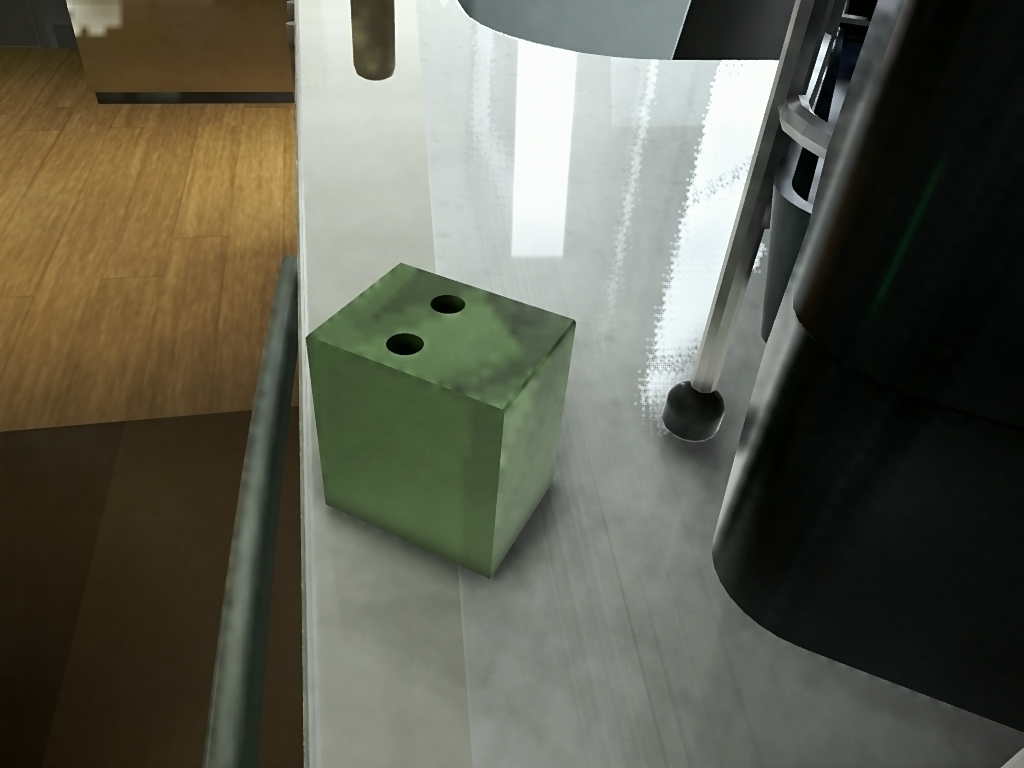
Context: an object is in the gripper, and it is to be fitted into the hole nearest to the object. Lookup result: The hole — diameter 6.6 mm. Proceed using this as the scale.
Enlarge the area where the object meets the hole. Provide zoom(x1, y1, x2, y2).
zoom(190, 10, 620, 440)
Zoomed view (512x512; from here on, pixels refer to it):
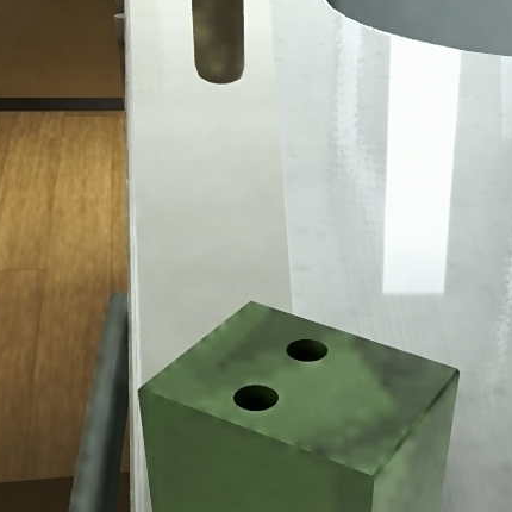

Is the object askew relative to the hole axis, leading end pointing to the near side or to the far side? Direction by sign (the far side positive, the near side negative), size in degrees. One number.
0

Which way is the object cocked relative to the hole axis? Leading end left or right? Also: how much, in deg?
left, 1°

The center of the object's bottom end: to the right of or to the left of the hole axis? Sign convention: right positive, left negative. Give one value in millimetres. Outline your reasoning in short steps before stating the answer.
Leading end at [220, 79], hole at [256, 397]
Gap along the axis ≈ 45.5 mm
Pushed straight in, it lands at [232, 390]
Its miss has a component of 22.9 px left
Scale that way ≈ 6.76 px/mm
Offset = 22.9 / 6.76 = 3.4 mm
=> -3.4

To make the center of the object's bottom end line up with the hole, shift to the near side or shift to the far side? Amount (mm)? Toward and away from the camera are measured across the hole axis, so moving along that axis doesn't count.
near side, 1.9 mm

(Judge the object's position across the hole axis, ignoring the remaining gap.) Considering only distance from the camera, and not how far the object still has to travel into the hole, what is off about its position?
It is too far from the camera

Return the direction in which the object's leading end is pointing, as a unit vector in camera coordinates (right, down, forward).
[-0.08, 0.77, 0.63]
